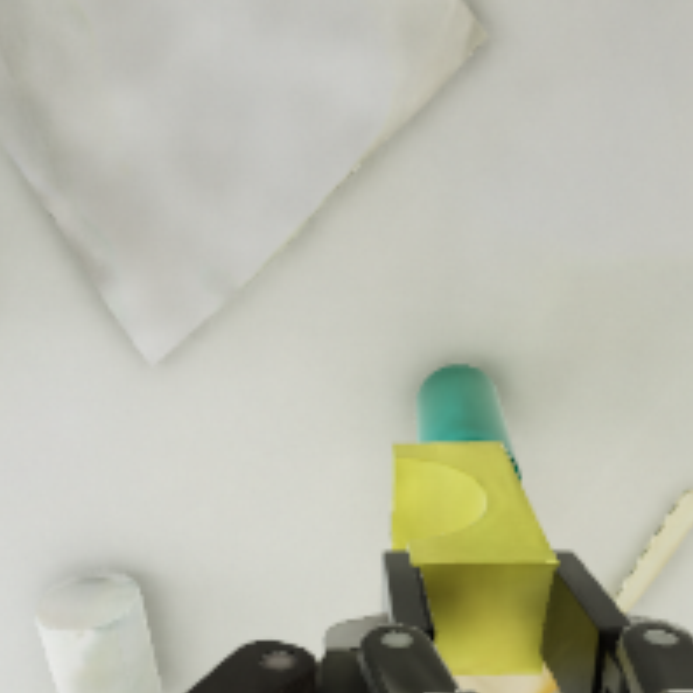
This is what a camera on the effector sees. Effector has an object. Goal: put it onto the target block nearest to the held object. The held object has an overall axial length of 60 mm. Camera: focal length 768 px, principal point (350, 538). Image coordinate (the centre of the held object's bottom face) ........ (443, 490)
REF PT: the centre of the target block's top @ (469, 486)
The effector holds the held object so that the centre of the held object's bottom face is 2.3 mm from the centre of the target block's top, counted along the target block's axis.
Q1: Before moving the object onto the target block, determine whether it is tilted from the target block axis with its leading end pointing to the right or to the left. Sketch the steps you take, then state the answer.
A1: Leading end at (443, 490)
50 mm back along its center line: (472, 594)
If it were straight, that would be at (456, 598)
The difference has a component of 16.1 px to the right
At about 4.59 px/mm, that's 16.1 / 4.59 = 3.5 mm
Its back end leans asin(3.5 / 50) = 4° that way, so its leading end points to the left
So: left
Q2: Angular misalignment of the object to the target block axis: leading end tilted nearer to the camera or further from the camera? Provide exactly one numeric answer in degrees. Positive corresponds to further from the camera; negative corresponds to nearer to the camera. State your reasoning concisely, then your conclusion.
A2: If it were straight, the object would be seen about 29° from end-on
It's seen about 28° from end-on
Its back end leans 29 - 28 = 1° nearer to the camera, so its leading end points further from the camera
So: 1
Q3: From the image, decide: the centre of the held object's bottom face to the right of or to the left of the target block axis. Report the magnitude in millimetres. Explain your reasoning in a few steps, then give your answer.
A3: Leading end at (443, 490), target block at (469, 486)
Gap along the axis ≈ 2.3 mm
Pushed straight on, it lands at (443, 486)
Its miss has a component of 26.3 px to the left
Scale that way ≈ 3.64 px/mm
Offset = 26.3 / 3.64 = 7.2 mm
So: left, 7.2 mm
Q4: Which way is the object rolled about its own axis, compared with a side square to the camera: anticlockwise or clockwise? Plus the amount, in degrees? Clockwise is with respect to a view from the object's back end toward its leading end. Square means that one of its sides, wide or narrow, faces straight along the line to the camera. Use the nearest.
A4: clockwise, 17°
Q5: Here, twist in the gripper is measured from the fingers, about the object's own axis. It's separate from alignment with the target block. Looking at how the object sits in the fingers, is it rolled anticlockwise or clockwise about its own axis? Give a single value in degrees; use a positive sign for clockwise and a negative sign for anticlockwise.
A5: -1
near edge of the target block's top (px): (463, 439)
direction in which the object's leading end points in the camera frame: [-0.02, -0.51, 0.86]
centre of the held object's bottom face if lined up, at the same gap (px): (470, 490)
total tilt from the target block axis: 4°
